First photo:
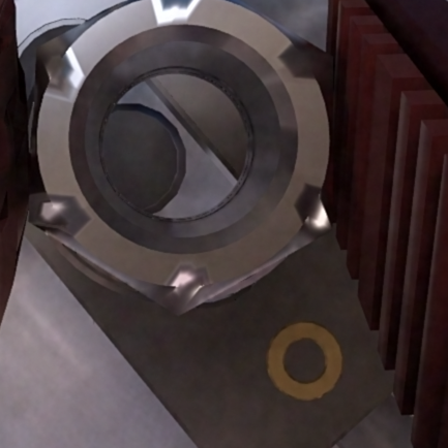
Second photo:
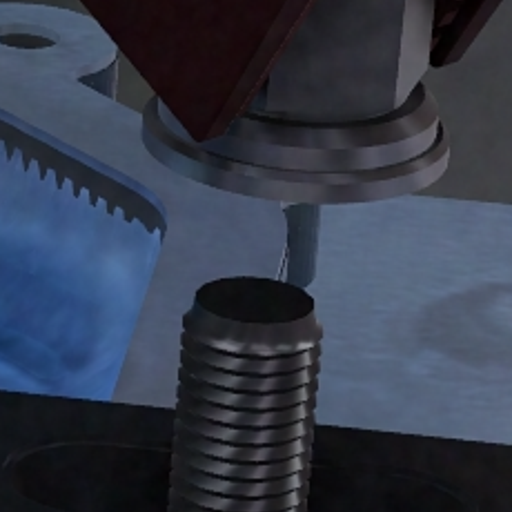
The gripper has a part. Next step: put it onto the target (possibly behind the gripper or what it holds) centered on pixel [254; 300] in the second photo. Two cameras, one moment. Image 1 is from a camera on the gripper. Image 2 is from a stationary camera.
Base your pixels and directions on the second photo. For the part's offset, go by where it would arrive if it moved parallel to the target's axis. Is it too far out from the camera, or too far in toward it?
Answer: Too far out from the camera, 5 mm.
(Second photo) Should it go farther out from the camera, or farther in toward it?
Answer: Farther in toward the camera, 5 mm.
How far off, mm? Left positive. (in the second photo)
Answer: -3 mm
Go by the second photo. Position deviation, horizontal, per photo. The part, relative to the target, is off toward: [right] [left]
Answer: Right
